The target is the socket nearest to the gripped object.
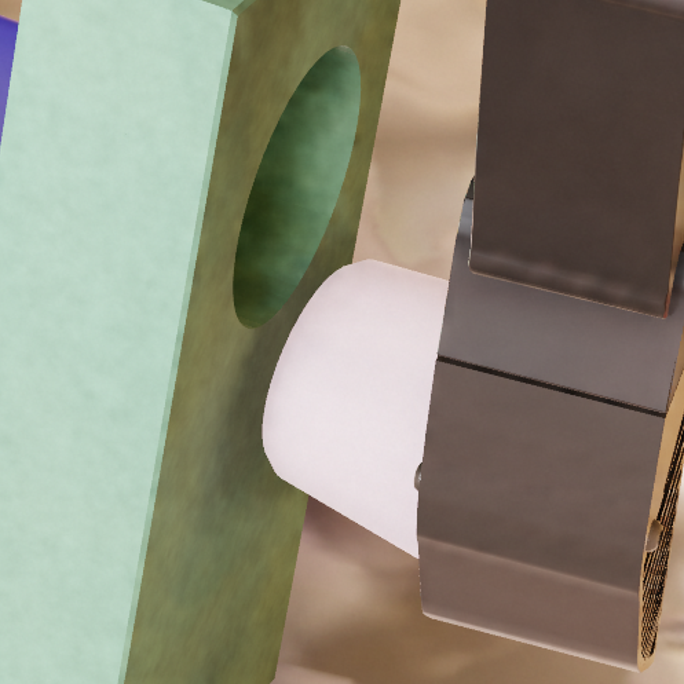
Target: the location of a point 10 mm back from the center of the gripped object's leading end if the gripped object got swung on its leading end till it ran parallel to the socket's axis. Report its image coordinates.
(386, 389)

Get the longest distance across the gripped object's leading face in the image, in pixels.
231 px

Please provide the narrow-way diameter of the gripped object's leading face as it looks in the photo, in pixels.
76 px

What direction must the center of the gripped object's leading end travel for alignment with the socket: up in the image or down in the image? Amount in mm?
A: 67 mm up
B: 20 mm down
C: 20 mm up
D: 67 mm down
C

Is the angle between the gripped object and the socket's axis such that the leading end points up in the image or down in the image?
up

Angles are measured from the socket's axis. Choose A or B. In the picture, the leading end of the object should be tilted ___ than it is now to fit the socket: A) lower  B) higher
A

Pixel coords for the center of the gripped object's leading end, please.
(316, 363)

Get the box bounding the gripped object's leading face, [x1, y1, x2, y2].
[258, 257, 372, 470]

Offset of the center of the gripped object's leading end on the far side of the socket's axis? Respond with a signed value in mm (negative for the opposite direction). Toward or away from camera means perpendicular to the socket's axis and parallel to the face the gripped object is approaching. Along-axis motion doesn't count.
16

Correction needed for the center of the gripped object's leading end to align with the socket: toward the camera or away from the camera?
toward

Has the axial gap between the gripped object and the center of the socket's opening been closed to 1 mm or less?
no

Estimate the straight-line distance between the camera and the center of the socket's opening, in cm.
63.6 cm

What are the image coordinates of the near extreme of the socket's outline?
(257, 170)

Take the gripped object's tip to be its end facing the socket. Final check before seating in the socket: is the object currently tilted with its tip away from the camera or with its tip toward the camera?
It is tilted with its tip 3.8° away from the camera.

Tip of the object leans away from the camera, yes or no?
Yes

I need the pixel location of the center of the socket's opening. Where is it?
(298, 187)

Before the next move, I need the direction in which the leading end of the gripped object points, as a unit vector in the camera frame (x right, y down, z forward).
[-0.87, -0.34, 0.34]
